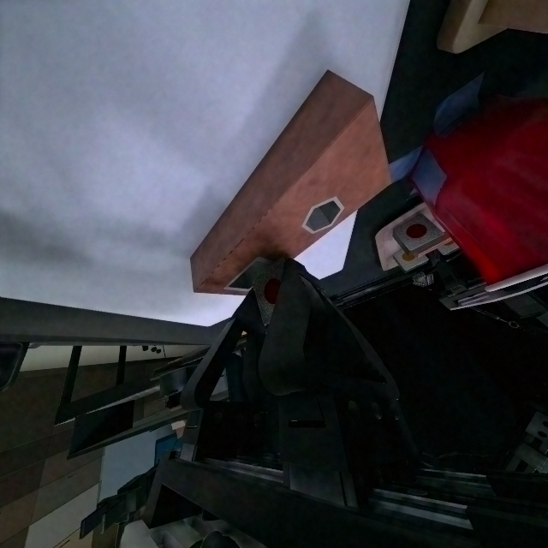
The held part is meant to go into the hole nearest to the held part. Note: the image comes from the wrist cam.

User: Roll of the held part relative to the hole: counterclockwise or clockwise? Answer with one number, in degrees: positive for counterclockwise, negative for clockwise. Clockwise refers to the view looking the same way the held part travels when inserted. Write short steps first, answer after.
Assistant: Across its leading end, its midline runs from [260, 281] to [291, 258]
Matched to the hole, that would run from [260, 281] to [290, 258]
So it's rolled about 0°
Answer: 0

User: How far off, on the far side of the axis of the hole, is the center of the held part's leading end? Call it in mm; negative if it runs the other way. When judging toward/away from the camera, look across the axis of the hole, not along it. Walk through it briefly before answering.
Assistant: Leading end at [274, 270], hole at [252, 276]
Gap along the axis ≈ 2.2 mm
Pushed straight in, it lands at [273, 268]
Its miss has a component of 0.9 px closer to the camera
Scale that way ≈ 0.58 px/mm
Offset = 0.9 / 0.58 = 1.6 mm
Answer: -1.6

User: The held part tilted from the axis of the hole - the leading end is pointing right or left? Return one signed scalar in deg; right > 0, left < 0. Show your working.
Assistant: Leading end at [274, 270]
10 mm back along its center line: [278, 281]
If it were straight, that would be at [278, 281]
The difference has a component of 0.2 px right
At about 1.27 px/mm, that's 0.2 / 1.27 = 0.2 mm
Its back end leans asin(0.2 / 10) = 1° that way, so its leading end points left
Answer: -1

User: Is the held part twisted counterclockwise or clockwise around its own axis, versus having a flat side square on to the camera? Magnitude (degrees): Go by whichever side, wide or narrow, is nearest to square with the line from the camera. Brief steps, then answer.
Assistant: Across its leading end, its midline runs from [260, 281] to [291, 258]
Square to the camera, that would run from [253, 279] to [295, 262]
So it's rolled about 33° counterclockwise
Answer: 33 degrees counterclockwise

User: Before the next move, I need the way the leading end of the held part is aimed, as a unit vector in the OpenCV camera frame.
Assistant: [-0.33, -0.84, 0.42]

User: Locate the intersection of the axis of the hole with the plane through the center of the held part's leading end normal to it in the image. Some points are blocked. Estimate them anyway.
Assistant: [252, 279]
